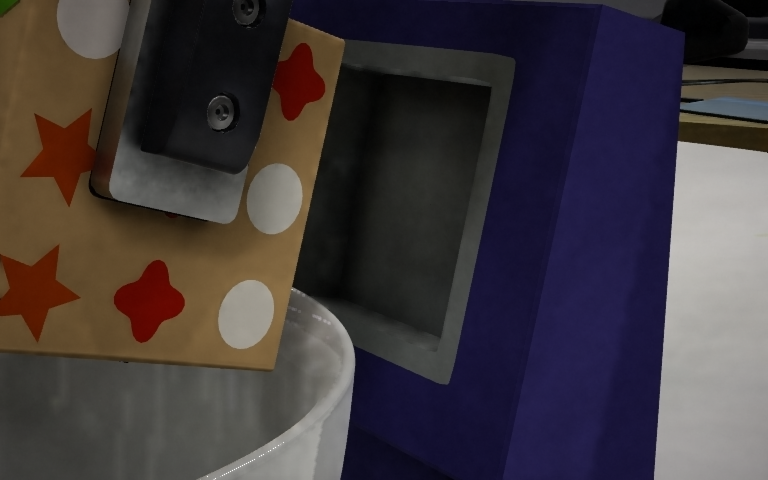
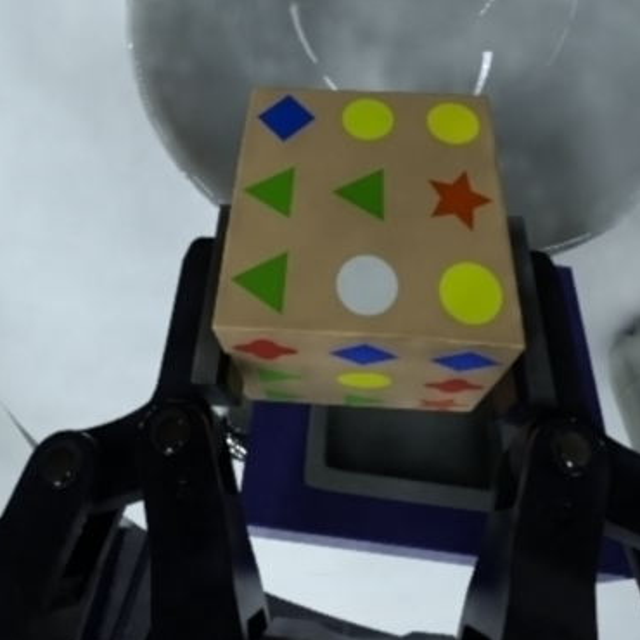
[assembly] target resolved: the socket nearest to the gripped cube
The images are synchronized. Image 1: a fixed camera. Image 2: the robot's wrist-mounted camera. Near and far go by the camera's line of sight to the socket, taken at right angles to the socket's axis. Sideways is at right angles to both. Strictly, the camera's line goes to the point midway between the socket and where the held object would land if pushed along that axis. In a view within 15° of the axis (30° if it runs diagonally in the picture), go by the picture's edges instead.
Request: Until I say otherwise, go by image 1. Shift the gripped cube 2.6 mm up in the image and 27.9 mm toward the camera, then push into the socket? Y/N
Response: No. That move goes the wrong way. Swing the gripped cube's rear end 3 deg down in the image and 8 deg away from the camera, pivoting on its leading end. Roll it 3 deg clockwise, as seen from its rear end. Shift the gripped cube 2.6 mm up in the image and 27.9 mm away from the camera. Then push it straight in.

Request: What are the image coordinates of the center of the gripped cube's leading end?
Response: [213, 185]

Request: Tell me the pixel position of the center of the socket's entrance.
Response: [381, 197]

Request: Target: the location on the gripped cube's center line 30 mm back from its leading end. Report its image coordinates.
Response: [63, 153]

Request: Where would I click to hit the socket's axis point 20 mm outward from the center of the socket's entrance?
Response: [309, 186]

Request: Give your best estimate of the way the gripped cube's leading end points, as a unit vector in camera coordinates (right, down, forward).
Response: [0.67, 0.13, 0.73]

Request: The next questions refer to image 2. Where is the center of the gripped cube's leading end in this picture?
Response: [360, 295]

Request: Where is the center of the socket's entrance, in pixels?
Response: [413, 381]

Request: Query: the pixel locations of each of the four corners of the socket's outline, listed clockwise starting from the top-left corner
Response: [336, 288], [488, 309], [507, 493], [322, 468]

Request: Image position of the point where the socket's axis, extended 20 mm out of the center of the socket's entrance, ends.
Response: [428, 361]

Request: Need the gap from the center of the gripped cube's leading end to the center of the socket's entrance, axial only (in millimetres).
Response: 59.7 mm

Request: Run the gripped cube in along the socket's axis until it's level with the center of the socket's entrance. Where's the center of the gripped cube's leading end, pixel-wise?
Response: [332, 368]

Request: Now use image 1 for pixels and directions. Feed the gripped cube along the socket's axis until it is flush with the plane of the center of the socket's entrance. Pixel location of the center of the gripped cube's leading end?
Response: [462, 221]

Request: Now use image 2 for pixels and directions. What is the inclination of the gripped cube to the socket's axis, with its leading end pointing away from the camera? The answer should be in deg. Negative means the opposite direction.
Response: 7

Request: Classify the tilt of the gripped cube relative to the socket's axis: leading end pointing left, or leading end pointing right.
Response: Right

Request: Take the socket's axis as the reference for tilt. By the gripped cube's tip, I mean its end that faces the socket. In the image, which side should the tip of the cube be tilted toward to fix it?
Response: Left
